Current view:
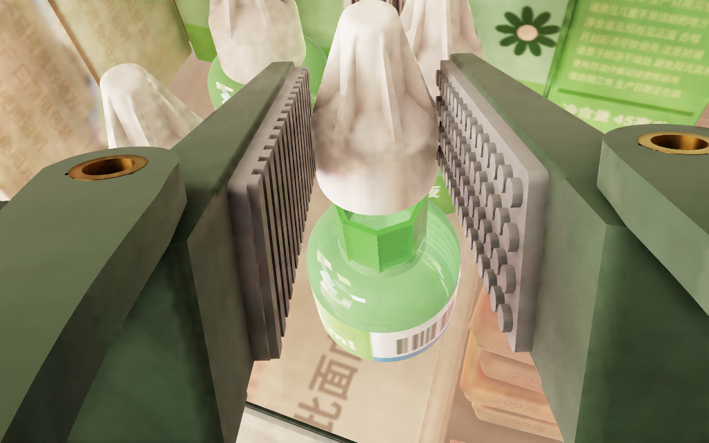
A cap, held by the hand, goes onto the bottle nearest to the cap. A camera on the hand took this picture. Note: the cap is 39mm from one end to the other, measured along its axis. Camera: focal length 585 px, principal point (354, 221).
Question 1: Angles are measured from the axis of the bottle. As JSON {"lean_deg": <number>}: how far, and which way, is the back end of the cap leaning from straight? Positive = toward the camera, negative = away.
{"lean_deg": -5}

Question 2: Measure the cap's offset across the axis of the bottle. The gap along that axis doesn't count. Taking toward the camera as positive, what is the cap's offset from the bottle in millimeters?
-5.4 mm
